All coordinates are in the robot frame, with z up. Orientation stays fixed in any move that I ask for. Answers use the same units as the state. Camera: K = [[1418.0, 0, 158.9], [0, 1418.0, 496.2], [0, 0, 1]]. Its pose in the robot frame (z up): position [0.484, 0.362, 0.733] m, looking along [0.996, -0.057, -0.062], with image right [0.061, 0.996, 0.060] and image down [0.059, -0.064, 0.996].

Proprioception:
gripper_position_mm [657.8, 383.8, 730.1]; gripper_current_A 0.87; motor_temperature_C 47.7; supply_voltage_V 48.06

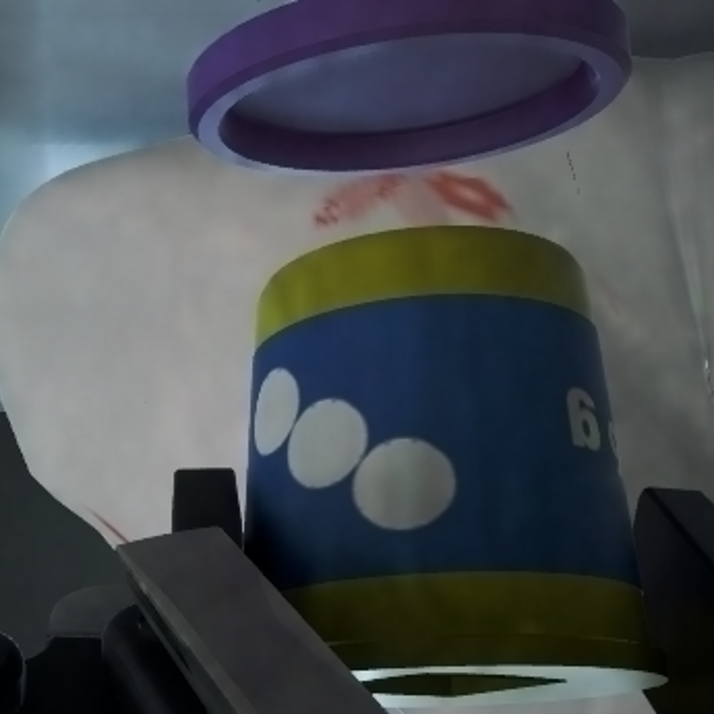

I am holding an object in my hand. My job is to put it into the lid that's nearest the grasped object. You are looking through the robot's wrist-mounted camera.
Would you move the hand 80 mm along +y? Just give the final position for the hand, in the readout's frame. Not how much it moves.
[657.8, 463.8, 730.1]
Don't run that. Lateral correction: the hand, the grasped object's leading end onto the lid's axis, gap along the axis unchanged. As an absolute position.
[657.2, 383.6, 730.1]
